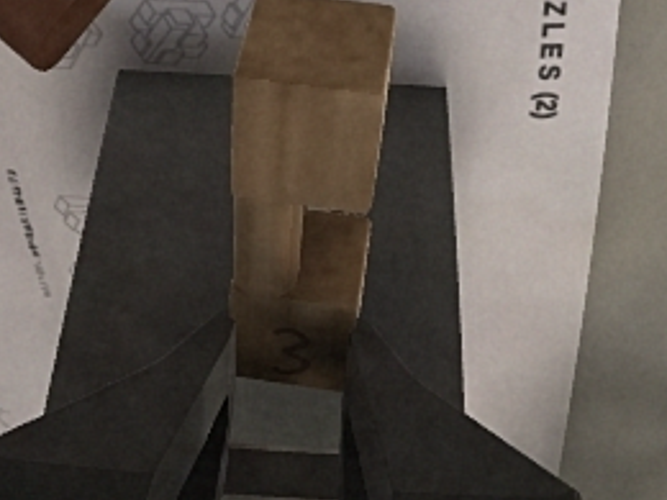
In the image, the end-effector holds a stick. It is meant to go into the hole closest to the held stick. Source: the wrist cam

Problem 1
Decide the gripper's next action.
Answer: Roll the stick 5.8° counterclockwise, as seen from its tail end. Then slide it straight in.
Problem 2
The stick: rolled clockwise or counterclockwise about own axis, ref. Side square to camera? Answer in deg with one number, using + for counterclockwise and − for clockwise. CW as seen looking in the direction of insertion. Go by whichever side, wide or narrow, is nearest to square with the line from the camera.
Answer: -5.0
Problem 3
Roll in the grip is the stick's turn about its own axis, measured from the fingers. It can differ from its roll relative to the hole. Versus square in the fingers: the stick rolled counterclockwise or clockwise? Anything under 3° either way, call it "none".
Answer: clockwise
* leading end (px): (295, 340)
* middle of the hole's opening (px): (289, 392)
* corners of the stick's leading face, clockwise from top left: (248, 288), (360, 304), (346, 396), (227, 378)
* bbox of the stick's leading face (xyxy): [227, 288, 360, 396]
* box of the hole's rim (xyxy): [220, 338, 354, 449]
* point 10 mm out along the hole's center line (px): (292, 357)
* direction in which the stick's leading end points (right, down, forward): [0.00, 0.74, 0.67]
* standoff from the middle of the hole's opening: 0.015 m
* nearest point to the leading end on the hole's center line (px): (293, 338)
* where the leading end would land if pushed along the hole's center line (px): (292, 394)
